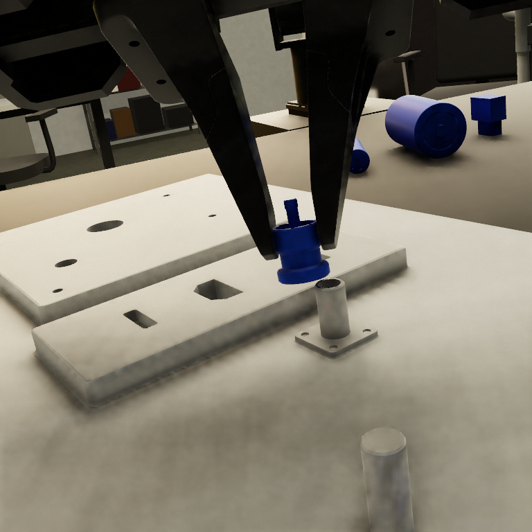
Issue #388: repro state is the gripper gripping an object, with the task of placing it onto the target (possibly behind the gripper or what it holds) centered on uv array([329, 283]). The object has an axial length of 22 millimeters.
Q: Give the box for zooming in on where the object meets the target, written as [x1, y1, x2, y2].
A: [220, 160, 370, 310]
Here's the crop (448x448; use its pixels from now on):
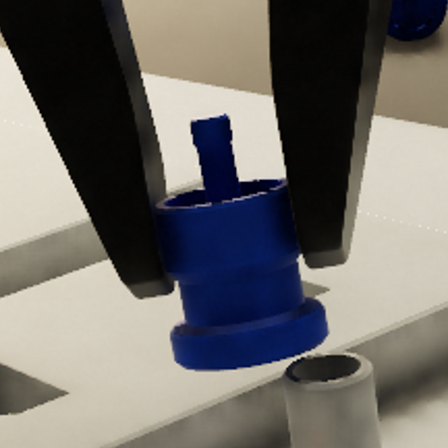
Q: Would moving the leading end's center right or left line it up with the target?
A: right
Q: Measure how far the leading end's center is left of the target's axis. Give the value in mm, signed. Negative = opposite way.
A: +6.6
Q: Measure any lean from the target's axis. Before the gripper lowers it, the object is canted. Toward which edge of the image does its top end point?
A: Left
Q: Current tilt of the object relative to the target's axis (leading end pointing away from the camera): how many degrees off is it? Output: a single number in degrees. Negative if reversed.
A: -8.8
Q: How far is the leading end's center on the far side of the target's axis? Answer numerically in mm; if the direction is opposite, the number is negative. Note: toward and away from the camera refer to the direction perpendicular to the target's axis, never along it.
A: +1.5
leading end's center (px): [252, 350]
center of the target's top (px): [326, 367]
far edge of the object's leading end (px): [252, 333]
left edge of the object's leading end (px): [175, 363]
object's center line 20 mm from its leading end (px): [212, 139]
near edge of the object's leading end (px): [252, 367]
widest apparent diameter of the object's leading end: 158 px
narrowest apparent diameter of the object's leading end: 34 px
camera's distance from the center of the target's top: 18.4 cm
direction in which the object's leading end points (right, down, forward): [0.19, 0.96, 0.19]
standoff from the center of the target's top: 2.1 mm
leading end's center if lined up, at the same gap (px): [324, 347]
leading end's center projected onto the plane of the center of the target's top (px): [255, 370]
